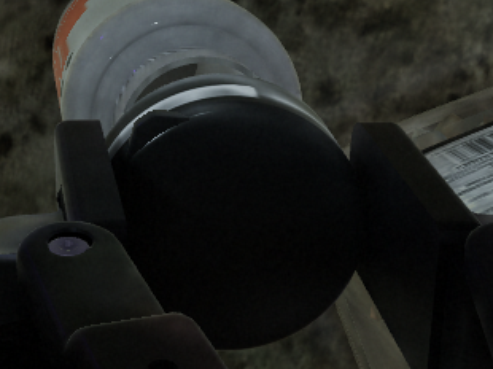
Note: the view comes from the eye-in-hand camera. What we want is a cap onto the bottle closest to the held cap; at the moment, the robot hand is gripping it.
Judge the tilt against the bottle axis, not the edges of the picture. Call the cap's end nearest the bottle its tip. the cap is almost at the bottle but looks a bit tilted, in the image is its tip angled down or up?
its tip is angled up.
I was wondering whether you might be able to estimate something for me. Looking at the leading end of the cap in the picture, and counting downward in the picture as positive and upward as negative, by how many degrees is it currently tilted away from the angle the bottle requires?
-9°
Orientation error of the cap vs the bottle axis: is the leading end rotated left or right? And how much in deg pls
right, 1 deg
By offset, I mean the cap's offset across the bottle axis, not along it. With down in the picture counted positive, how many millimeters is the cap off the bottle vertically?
0.7 mm
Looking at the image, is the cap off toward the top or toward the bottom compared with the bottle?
It's off toward the bottom of the image.
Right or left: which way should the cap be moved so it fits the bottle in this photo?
right
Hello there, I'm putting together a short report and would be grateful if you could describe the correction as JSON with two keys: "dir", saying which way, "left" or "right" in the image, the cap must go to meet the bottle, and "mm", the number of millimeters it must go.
{"dir": "right", "mm": 3.0}
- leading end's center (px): [216, 191]
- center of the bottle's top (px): [201, 140]
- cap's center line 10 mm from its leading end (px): [226, 221]
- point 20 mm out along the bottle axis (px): [221, 168]
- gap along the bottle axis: 31.1 mm
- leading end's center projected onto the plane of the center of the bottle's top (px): [185, 143]
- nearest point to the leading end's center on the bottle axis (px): [235, 187]
